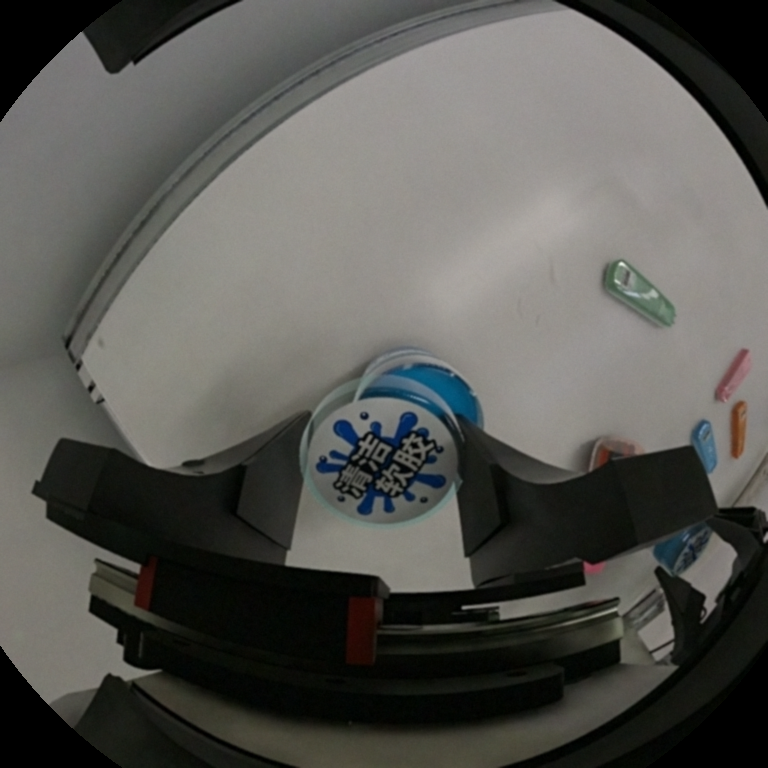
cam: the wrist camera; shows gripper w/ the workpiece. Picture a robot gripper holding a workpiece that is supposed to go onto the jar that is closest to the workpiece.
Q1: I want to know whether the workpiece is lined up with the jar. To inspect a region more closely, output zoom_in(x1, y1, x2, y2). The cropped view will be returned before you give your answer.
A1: zoom_in(240, 260, 570, 590)
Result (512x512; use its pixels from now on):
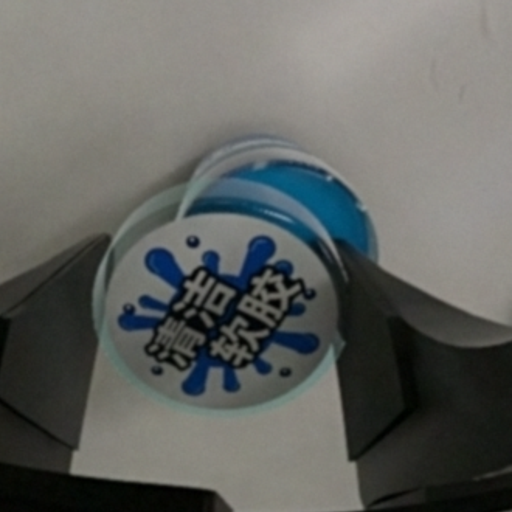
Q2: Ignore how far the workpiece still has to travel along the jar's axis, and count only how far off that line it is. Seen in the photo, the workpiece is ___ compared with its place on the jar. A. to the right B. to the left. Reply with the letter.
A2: B
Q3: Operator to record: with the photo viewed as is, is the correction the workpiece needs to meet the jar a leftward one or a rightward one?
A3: Rightward
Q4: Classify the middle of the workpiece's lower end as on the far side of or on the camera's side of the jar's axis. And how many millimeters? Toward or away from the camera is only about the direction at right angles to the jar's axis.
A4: 0 mm
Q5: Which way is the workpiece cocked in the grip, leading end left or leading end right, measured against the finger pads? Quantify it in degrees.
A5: Left, 1 degree
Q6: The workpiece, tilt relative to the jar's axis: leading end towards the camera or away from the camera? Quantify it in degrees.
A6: Towards, 5 degrees
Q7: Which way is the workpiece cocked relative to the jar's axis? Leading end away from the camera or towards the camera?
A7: Towards
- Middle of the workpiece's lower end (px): x=222, y=293
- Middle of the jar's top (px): x=277, y=266
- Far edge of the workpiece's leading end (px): x=239, y=384
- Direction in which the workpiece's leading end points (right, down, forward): [0.02, -0.30, 0.95]
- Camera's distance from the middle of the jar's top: 14.8 cm
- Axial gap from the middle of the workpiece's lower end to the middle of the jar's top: 12 mm
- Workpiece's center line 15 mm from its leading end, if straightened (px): x=222, y=317
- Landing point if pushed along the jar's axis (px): x=222, y=276
